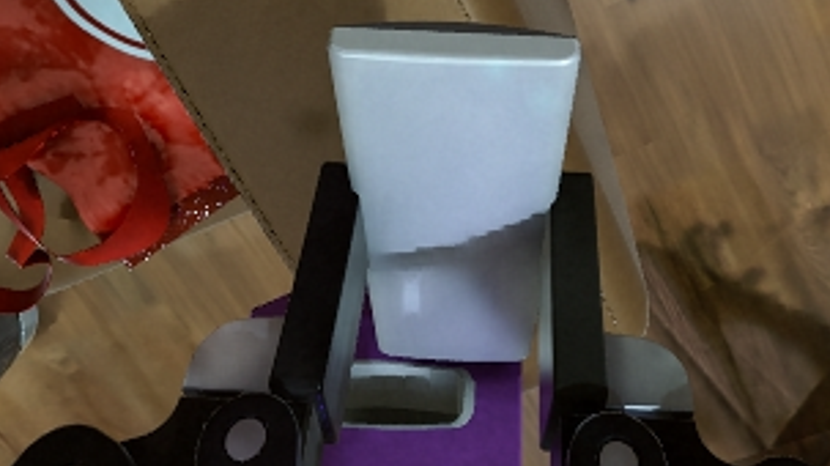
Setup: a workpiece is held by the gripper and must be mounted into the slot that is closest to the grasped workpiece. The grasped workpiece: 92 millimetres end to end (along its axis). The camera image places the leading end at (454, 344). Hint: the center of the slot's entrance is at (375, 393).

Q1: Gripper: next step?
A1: Move the workpiece 0.0177 m left and 0.0050 m towards the camera. Then guide it straight in.
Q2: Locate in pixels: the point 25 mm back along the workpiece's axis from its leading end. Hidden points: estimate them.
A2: (454, 288)
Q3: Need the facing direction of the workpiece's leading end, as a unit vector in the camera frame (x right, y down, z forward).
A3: [-0.03, 0.70, 0.71]
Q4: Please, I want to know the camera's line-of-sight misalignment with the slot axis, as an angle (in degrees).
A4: 21.6
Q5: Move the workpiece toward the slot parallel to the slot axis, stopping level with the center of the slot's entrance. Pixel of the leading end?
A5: (455, 355)
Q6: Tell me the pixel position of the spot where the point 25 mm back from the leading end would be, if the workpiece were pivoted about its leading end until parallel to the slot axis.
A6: (453, 288)
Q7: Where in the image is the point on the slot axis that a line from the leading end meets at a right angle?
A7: (373, 383)
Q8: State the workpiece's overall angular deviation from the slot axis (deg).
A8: 0.7
